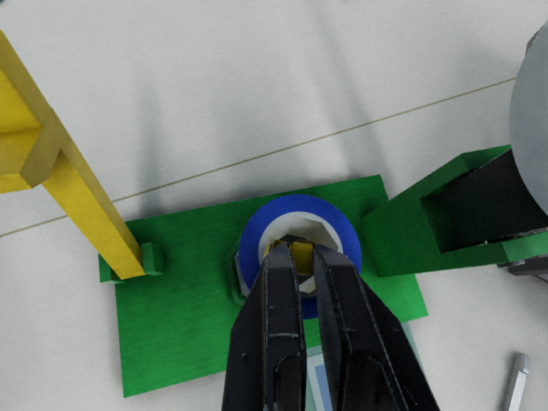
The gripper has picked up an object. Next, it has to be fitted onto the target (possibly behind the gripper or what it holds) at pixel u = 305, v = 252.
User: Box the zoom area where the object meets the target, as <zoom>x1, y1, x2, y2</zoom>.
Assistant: <zoom>240, 220, 340, 320</zoom>
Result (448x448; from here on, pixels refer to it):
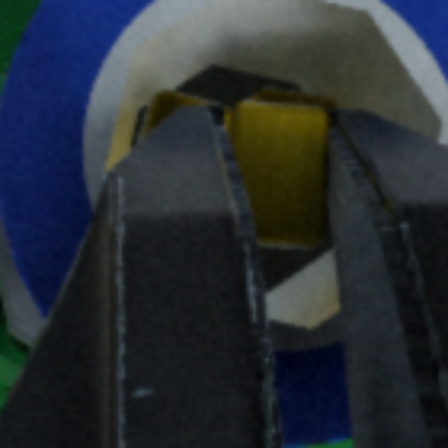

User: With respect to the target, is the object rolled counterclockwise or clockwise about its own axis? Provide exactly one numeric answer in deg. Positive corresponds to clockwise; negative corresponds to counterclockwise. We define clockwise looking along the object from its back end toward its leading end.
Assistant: -3

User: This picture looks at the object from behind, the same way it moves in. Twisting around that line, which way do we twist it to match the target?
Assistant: Clockwise.

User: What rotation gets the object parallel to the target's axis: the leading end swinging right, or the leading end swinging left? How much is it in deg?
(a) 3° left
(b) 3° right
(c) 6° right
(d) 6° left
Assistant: d

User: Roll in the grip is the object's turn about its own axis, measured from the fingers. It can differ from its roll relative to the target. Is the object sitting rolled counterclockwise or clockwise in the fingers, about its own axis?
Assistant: Clockwise

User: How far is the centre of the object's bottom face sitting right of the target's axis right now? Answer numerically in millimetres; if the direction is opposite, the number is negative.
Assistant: -3.7

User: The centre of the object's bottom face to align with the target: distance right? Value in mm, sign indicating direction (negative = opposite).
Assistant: 3.7

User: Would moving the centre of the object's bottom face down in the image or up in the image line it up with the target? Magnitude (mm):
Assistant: Up, 3.8 mm

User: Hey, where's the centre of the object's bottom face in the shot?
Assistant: [271, 180]

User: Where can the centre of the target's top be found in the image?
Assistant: [293, 148]

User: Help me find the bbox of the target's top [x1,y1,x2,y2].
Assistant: [243, 82, 342, 216]

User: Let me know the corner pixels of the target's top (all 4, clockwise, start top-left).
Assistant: [256, 82], [342, 95], [331, 216], [243, 203]

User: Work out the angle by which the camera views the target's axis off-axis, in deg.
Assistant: 14°

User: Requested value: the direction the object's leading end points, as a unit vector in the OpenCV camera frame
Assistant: [0.01, 0.26, 0.97]

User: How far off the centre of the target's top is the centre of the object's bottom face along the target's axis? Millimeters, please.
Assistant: Hard to tell when looking along the axis: roughly 2 to 15 mm. A side view would settle it.

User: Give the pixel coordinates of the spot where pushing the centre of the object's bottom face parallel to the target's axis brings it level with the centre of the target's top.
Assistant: [253, 190]
